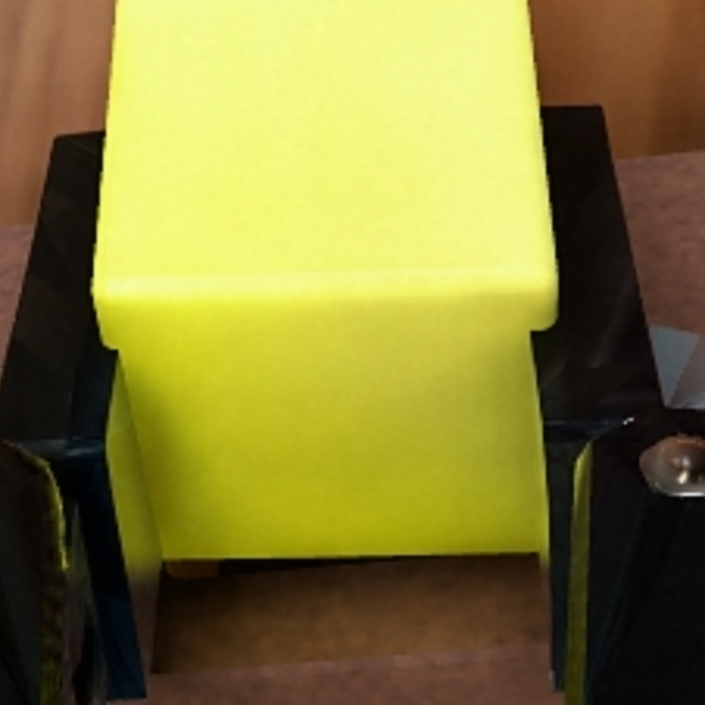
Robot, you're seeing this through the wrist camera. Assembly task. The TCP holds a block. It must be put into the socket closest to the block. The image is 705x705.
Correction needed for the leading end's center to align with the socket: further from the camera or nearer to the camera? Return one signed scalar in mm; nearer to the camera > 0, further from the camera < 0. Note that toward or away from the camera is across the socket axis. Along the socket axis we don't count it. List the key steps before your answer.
Leading end at x=343, y=389, socket at x=376, y=402
Gap along the axis ≈ 5.0 mm
Pushed straight in, it lands at x=353, y=439
Its miss has a component of 32.2 px nearer to the camera
Scale that way ≈ 9.12 px/mm
Offset = 32.2 / 9.12 = 3.5 mm
=> -3.5
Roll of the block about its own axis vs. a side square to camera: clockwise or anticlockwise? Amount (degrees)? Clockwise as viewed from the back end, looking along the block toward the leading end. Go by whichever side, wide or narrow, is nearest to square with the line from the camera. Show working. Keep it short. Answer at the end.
Across its leading end, its midline runs from x=151, y=393 to x=537, y=385
Square to the camera, that would run from x=150, y=398 to x=537, y=379
So it's rolled about 2° clockwise
=> clockwise, 2°
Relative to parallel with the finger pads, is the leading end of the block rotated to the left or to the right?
left
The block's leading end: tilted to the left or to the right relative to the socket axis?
left
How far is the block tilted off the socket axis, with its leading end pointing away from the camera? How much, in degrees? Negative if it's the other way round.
11
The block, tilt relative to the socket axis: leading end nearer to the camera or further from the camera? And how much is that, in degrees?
further, 11°
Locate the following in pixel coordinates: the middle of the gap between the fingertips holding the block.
x=335, y=223
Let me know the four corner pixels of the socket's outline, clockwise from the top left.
x=190, y=285, x=565, y=247, x=604, y=543, x=158, y=581
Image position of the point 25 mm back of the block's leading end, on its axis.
x=330, y=154
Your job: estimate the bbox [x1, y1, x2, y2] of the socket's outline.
[158, 247, 604, 581]
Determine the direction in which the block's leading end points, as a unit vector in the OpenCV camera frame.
[0.06, 0.76, 0.65]
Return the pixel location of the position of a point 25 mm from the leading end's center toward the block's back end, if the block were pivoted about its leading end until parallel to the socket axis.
x=290, y=116
